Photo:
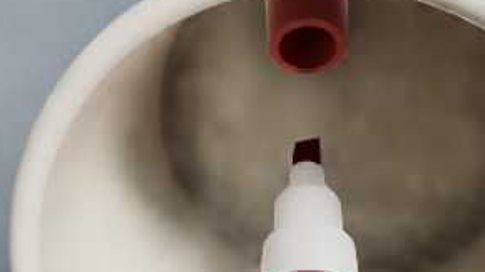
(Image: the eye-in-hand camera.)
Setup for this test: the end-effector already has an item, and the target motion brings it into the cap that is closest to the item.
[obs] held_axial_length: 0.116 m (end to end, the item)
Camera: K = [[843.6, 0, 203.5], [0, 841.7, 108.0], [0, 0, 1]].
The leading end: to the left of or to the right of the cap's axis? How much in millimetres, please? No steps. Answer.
left, 0.5 mm

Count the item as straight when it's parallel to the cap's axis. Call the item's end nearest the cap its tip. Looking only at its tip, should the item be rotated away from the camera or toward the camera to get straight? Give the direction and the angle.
Toward the camera, 2.0°

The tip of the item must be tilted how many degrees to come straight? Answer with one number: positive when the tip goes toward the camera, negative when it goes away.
+2.0°

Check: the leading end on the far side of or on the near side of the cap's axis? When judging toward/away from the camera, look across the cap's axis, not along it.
far side

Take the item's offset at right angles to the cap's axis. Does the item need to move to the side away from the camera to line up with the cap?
No
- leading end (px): (308, 142)
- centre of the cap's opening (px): (307, 48)
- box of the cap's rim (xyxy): [278, 26, 337, 68]
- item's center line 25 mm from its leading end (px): (312, 250)
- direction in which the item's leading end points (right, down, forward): [0.06, -0.72, 0.70]
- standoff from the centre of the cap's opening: 24.3 mm
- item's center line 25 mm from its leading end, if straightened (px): (313, 253)
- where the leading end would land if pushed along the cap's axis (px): (305, 54)
